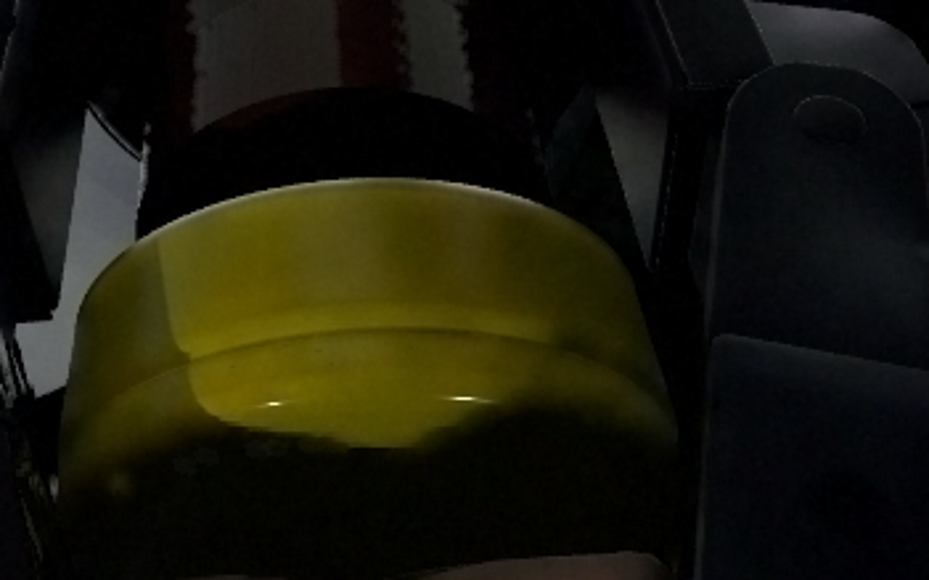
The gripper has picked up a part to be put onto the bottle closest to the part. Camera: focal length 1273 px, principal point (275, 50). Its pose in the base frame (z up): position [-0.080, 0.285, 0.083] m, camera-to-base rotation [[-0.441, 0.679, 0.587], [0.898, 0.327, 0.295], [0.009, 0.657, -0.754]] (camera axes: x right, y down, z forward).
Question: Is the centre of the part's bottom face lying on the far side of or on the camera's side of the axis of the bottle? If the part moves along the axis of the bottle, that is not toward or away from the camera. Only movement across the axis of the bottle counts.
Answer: Camera's side
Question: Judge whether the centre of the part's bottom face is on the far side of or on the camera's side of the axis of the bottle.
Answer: Camera's side
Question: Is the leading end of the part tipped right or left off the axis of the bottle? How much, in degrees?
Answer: 0°
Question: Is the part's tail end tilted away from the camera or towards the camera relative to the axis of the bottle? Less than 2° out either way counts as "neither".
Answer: Away
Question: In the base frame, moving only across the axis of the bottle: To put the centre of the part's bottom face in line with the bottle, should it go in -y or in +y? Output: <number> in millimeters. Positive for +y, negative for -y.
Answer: 0.1
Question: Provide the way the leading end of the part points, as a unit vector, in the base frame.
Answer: [-0.10, -0.07, -0.99]
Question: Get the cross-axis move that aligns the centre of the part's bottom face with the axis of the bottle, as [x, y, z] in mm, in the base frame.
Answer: [0.7, 0.1, 0.0]
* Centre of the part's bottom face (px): (355, 342)
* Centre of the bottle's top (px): (344, 240)
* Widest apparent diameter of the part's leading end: 562 px
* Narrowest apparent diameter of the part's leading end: 281 px
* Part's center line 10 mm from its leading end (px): (365, 478)
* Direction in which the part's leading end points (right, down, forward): [-0.03, -0.75, 0.67]
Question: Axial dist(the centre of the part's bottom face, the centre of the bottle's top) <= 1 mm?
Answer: No
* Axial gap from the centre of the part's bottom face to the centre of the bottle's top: 10.0 mm
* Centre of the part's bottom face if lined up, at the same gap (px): (351, 348)
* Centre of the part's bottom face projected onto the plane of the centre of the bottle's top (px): (347, 234)
